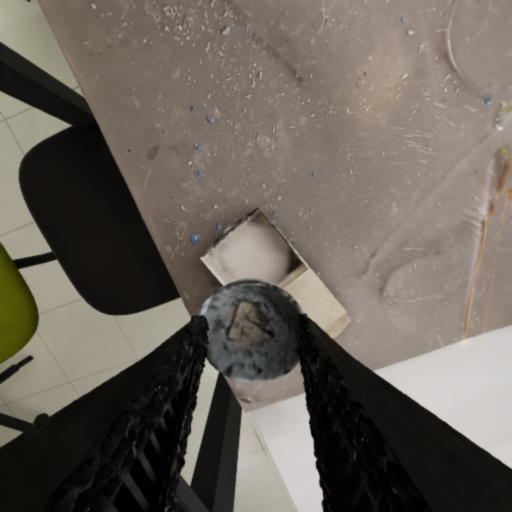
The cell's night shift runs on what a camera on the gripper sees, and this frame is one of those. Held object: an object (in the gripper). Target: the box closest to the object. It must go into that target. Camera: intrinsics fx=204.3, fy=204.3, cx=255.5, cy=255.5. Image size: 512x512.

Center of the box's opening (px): x=255, y=264
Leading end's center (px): x=251, y=322
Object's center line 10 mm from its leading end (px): x=251, y=330
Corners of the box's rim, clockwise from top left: x=201, y=258, x=259, y=208, x=308, y=269, x=251, y=313
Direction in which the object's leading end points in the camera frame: [0.01, -0.10, 0.99]

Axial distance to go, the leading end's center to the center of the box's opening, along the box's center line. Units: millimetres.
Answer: Hard to tell from nearly end-on: about 30 to 45 mm. A side view would settle it.
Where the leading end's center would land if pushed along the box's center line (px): x=253, y=296

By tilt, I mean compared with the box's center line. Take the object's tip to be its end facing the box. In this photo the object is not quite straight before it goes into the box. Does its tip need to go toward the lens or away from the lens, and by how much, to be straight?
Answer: Toward the lens, 5°

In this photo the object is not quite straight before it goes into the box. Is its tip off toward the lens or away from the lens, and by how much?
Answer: Away from the lens, 5°

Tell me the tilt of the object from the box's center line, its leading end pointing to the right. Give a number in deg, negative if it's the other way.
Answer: 0

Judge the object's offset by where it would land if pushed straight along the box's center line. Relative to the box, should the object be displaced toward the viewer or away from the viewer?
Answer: Toward the viewer

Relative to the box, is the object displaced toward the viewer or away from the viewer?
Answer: Away from the viewer
